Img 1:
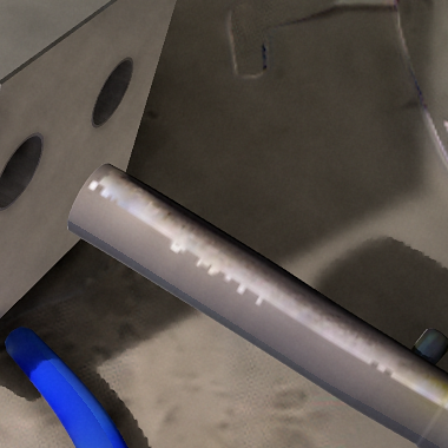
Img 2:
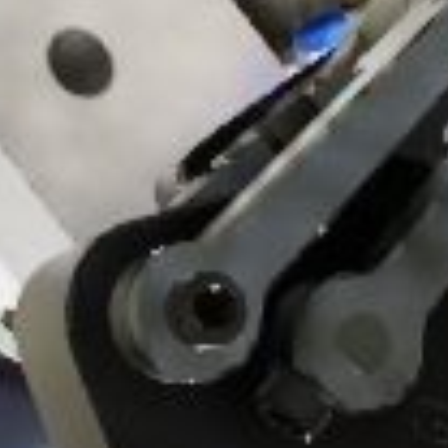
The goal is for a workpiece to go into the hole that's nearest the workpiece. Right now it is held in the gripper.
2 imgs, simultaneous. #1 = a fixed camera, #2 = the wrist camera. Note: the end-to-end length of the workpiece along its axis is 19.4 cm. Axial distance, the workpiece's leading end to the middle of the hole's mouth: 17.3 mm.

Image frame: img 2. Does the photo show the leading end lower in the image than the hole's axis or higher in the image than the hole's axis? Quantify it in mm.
Lower, 1.6 mm

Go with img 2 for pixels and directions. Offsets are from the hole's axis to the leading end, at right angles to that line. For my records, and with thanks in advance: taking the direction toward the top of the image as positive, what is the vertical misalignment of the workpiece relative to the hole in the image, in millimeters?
-1.6 mm

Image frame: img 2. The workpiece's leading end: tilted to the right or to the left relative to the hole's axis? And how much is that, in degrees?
Left, 3°

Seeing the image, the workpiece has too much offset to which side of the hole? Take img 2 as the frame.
The left

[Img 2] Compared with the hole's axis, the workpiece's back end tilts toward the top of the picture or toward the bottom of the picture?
Up
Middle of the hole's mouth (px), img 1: [18, 172]
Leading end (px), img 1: [87, 196]
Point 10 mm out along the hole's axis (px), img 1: [55, 192]
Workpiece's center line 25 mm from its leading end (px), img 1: [181, 253]
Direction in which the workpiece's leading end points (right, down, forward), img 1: [-0.83, -0.51, 0.21]
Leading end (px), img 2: [206, 185]
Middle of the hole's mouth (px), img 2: [187, 200]
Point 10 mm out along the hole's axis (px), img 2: [203, 189]
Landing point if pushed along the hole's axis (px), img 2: [178, 204]
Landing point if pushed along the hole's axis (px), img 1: [22, 161]

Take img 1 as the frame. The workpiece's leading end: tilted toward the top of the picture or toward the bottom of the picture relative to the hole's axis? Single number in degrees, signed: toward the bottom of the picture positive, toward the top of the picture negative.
-3

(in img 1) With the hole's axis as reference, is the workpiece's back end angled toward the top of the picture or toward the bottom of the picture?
Down

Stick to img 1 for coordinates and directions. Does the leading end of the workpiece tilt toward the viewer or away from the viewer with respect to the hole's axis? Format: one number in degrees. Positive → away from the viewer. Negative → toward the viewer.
-2
